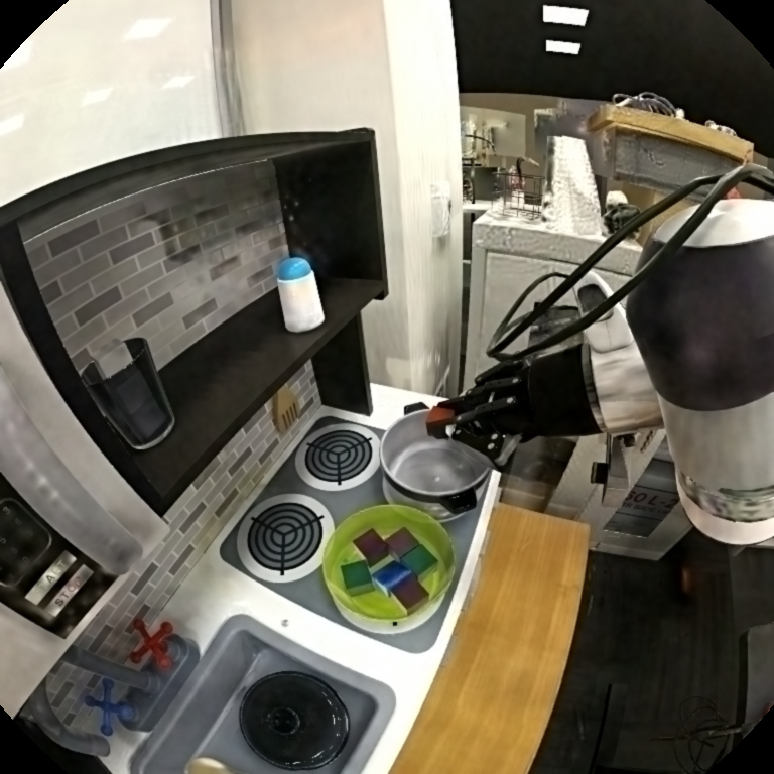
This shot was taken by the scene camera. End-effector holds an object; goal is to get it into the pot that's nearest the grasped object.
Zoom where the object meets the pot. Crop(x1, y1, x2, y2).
crop(320, 340, 500, 520)
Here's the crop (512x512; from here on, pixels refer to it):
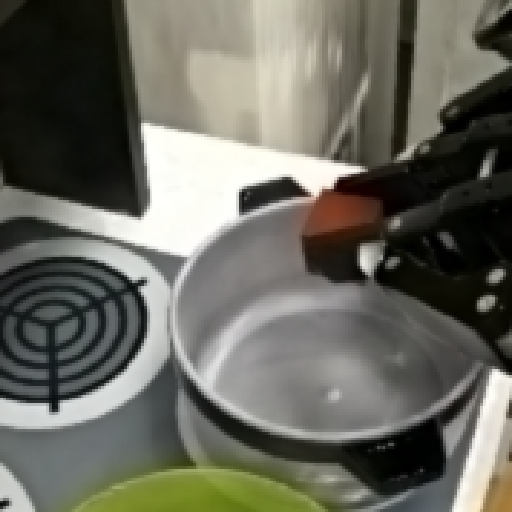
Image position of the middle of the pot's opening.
(331, 303)
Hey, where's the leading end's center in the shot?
(346, 255)
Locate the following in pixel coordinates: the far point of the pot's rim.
(336, 199)
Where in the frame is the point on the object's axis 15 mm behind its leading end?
(343, 232)
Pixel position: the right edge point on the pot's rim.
(487, 307)
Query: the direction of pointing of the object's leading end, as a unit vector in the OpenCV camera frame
[0.19, 0.69, 0.70]
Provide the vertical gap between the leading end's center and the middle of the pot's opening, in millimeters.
3.4
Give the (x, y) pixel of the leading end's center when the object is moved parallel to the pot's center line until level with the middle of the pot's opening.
(345, 261)
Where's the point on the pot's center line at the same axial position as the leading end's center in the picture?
(331, 297)
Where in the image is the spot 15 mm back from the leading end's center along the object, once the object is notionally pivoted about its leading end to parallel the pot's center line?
(347, 228)
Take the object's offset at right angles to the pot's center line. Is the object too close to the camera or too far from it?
Too far
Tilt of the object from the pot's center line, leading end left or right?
right
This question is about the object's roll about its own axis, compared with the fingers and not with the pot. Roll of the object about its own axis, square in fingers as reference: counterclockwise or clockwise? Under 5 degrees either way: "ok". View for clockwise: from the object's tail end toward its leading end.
ok
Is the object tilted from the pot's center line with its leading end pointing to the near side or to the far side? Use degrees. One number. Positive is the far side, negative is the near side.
8
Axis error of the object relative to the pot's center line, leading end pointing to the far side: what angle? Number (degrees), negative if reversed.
8
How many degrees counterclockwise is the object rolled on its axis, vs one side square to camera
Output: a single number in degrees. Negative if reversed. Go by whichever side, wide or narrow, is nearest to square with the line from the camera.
-24
